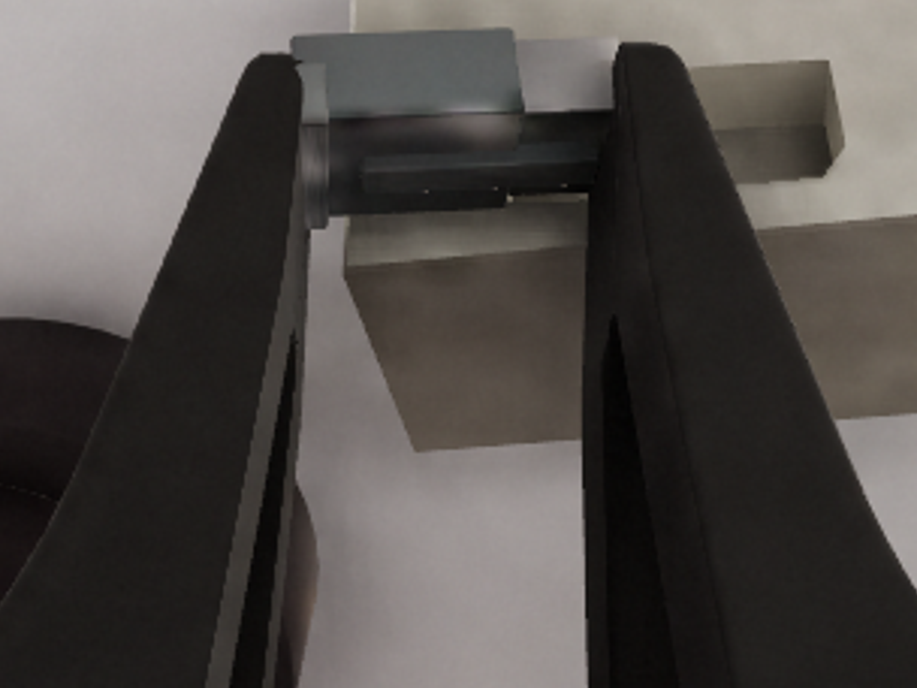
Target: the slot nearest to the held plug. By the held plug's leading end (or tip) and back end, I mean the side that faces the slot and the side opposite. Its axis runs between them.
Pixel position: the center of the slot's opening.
(667, 129)
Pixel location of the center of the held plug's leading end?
(448, 179)
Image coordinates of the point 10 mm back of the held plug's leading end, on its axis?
(459, 92)
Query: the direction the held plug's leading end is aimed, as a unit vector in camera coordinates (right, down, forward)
[-0.06, 0.53, 0.85]
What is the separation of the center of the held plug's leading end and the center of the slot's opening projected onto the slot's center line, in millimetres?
3.5
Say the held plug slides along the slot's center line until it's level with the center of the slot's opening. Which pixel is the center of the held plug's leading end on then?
(456, 209)
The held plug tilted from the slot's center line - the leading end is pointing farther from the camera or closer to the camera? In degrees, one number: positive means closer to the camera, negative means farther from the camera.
-5
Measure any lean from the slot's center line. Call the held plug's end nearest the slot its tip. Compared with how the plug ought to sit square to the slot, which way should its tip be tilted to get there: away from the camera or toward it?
Toward it
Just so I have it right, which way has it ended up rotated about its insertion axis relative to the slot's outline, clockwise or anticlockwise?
Anticlockwise
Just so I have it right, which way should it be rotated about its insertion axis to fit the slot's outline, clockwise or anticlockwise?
Clockwise
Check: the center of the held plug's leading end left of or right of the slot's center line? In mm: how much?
14.5 mm left
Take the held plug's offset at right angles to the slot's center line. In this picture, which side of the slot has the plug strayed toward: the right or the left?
It has strayed toward the left.
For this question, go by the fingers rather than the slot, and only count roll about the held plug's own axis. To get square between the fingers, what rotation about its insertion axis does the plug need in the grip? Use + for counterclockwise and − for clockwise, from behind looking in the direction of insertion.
-6°
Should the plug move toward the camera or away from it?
away
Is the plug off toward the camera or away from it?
toward
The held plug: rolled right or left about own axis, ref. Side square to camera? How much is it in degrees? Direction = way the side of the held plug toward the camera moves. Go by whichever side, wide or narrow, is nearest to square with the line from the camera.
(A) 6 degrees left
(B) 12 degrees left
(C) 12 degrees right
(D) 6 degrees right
C
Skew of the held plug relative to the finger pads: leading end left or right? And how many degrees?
1 degree left
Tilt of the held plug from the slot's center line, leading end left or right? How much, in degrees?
12 degrees left
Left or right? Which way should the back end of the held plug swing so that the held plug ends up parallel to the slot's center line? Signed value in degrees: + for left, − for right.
12
